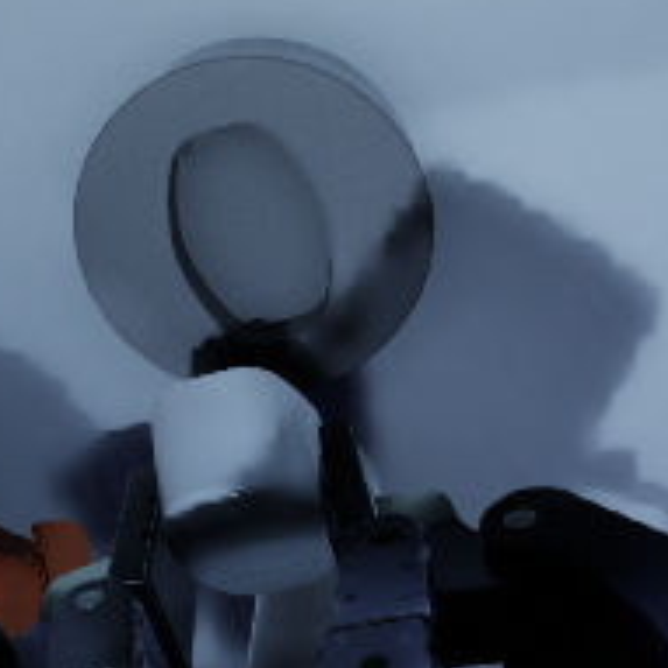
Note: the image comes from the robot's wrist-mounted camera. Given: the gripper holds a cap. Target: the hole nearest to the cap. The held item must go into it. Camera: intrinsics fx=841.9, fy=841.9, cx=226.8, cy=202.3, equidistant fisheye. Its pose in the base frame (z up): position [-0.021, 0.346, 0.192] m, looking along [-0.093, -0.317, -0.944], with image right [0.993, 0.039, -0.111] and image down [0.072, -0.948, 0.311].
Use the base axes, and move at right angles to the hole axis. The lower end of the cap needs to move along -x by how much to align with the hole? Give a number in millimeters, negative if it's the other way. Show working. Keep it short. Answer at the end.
Move right ≈ -5.9 mm, along [0.99, -0.13, 0.00]
Move to the far side ≈ -26.6 mm, along [-0.13, -0.99, 0.00]
x: -5.9 × 0.99 + -26.6 × -0.13 = -2.4 mm
Answer: +2.4
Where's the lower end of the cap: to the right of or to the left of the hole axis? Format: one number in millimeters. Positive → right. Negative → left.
+5.9
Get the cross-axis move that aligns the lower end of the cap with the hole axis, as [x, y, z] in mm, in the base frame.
[-2.4, 27.2, 0.0]
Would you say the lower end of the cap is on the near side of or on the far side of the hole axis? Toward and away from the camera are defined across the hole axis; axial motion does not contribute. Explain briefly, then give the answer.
Leading end at (240, 441), hole at (250, 238)
Gap along the axis ≈ 34.0 mm
Pushed straight in, it lands at (255, 354)
Its miss has a component of 113.1 px to the far side
Scale that way ≈ 4.25 px/mm
Offset = 113.1 / 4.25 = 26.6 mm
Answer: Far side
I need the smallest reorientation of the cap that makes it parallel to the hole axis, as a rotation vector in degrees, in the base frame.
[-24, -14, 0]
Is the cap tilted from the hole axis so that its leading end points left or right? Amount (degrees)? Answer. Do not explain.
Left, 17 degrees
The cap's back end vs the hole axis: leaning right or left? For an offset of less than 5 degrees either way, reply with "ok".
Right
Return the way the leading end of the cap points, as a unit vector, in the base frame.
[-0.24, 0.40, -0.88]
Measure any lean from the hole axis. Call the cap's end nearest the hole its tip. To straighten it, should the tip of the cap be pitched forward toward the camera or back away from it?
The tip should be pitched back away from the camera.
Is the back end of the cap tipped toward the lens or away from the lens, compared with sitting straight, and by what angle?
Away from the lens, 22°
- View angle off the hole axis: 21 degrees
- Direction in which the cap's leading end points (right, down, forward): [-0.13, -0.67, 0.73]
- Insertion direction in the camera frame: [0.11, -0.31, 0.94]
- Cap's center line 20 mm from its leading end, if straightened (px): (228, 509)
